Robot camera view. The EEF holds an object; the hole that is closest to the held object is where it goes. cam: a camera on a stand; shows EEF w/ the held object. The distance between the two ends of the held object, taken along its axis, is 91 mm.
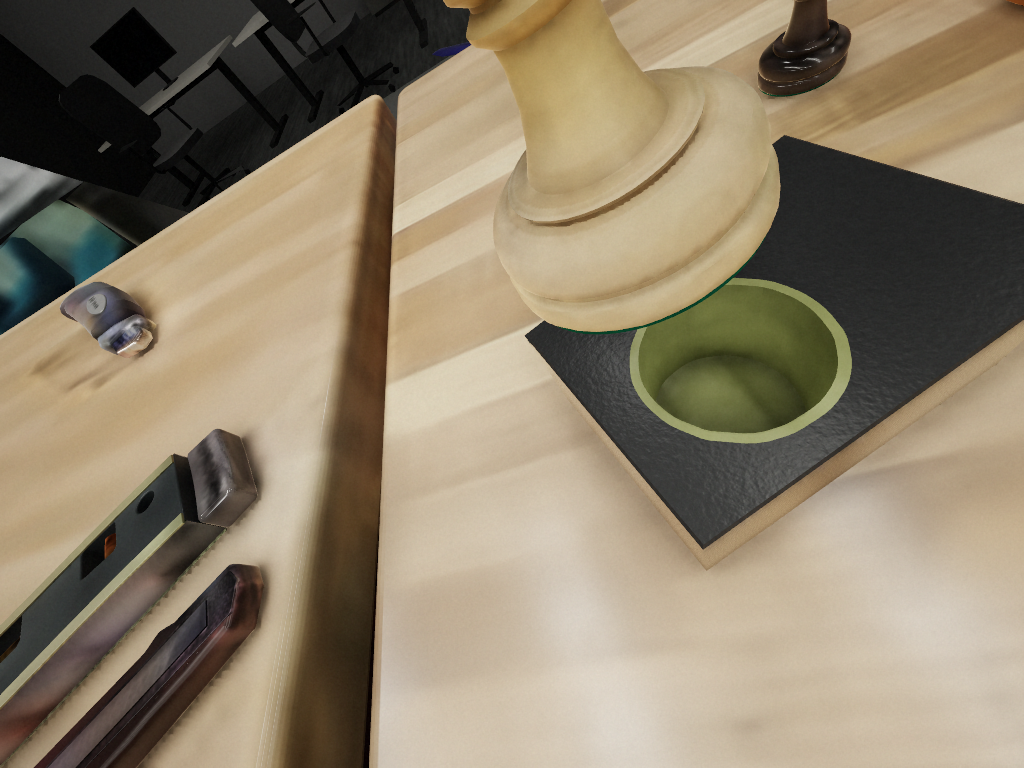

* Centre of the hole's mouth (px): (727, 352)
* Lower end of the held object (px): (629, 233)
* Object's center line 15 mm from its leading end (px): (581, 116)
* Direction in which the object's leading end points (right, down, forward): [0.52, 0.46, 0.72]
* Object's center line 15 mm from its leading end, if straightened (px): (602, 108)
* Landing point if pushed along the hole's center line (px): (661, 376)
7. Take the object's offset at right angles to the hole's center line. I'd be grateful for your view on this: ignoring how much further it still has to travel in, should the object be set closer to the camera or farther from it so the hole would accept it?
farther
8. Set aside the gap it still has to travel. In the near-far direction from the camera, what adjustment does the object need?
Move it farther from the camera.
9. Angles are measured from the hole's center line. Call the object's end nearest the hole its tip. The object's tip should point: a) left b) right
a
